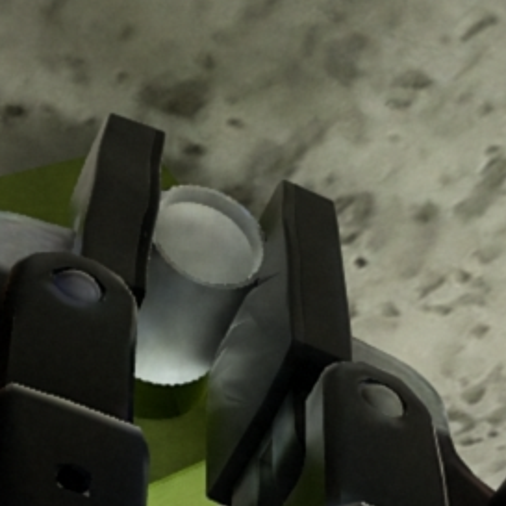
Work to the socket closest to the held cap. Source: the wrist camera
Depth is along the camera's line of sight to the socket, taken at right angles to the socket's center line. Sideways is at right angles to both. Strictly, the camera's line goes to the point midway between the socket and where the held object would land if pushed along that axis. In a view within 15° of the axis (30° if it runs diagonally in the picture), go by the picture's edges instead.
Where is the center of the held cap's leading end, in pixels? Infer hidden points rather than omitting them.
(151, 324)
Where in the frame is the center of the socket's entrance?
(136, 355)
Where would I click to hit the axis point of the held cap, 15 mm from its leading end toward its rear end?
(197, 251)
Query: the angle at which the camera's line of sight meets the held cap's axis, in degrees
41°
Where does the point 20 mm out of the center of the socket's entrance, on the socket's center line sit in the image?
(194, 254)
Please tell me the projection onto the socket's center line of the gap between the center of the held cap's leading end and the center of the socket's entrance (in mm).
8.9 mm
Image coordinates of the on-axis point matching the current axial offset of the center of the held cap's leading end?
(161, 312)
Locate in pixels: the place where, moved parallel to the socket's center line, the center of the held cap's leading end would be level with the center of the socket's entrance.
(127, 367)
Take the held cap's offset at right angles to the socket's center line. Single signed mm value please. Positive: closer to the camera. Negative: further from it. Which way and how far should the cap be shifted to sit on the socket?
-2.6
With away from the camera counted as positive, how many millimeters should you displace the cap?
2.6 mm
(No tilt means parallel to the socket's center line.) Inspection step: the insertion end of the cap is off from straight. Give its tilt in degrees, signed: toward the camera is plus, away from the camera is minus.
-4°
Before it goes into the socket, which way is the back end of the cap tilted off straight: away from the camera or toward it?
The back end is tilted 4° toward the camera.
